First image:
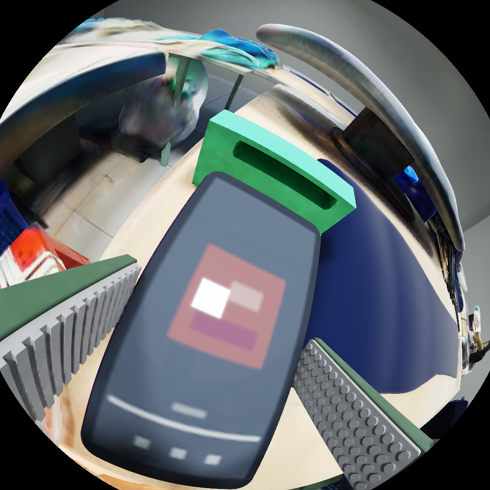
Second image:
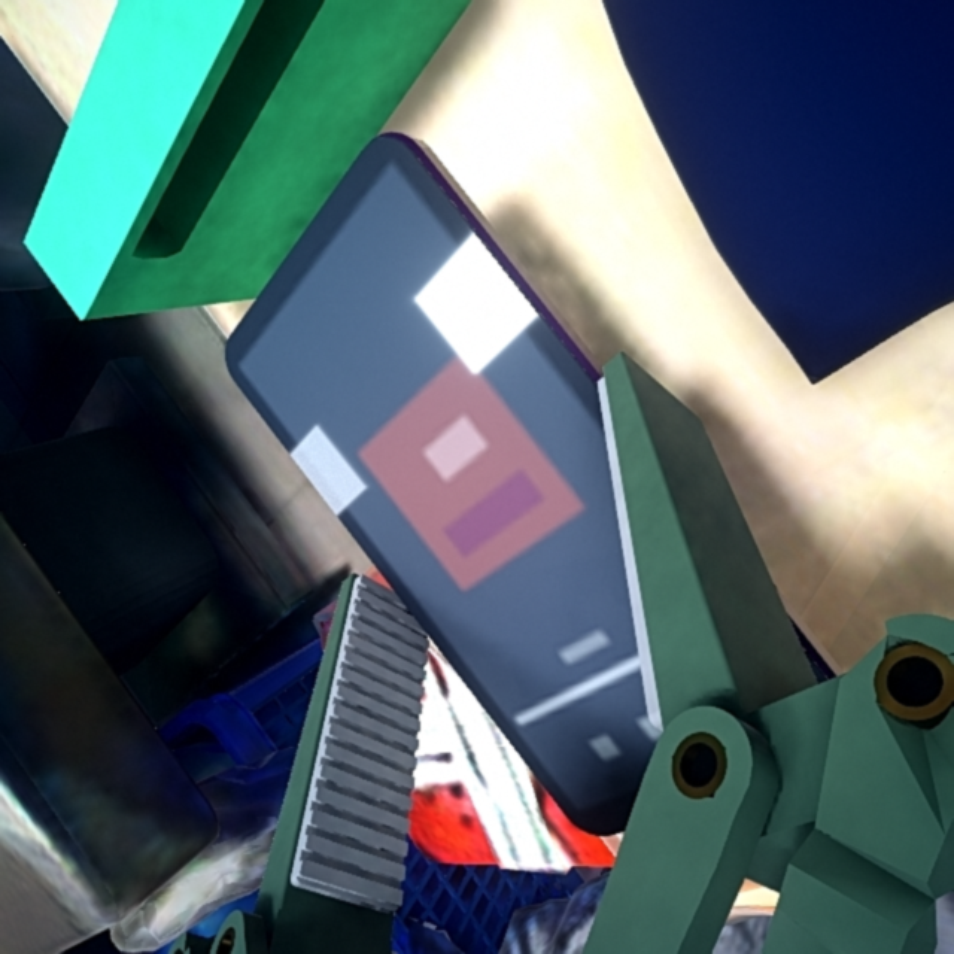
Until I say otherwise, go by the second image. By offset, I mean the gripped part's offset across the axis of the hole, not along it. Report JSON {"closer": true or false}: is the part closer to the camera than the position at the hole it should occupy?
{"closer": false}
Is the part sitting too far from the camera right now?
Yes
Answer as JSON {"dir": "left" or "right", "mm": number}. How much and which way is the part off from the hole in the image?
{"dir": "left", "mm": 3.2}
